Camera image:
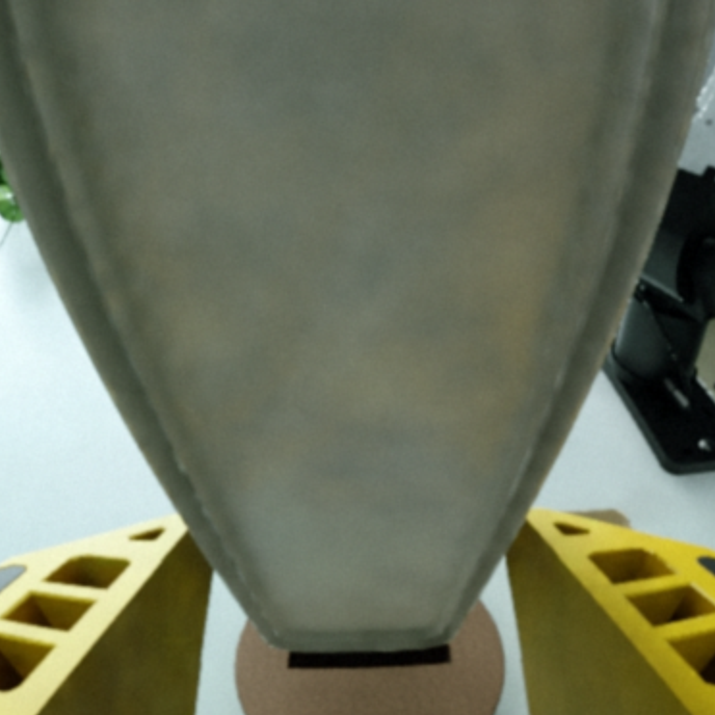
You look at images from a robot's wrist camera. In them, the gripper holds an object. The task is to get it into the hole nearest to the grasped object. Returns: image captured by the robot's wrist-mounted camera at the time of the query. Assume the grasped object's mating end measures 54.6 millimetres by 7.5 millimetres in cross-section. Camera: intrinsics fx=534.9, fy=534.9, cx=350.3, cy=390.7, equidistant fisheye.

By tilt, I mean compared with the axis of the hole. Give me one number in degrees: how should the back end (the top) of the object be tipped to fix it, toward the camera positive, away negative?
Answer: -14°

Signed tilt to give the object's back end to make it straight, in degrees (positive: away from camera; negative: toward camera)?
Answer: +14°

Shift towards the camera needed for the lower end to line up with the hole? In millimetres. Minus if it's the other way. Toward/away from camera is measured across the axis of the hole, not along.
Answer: -4

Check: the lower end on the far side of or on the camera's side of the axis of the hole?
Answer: Camera's side

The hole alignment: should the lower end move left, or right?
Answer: Right

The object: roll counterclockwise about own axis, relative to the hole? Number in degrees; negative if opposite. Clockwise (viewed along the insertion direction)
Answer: 0
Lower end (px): [360, 640]
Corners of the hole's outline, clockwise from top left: [288, 646], [449, 641], [452, 663], [287, 668]
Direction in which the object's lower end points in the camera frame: [0.02, 0.64, 0.76]
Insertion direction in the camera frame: [0.04, 0.81, 0.59]
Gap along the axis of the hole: 20 mm
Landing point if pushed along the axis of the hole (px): [362, 666]
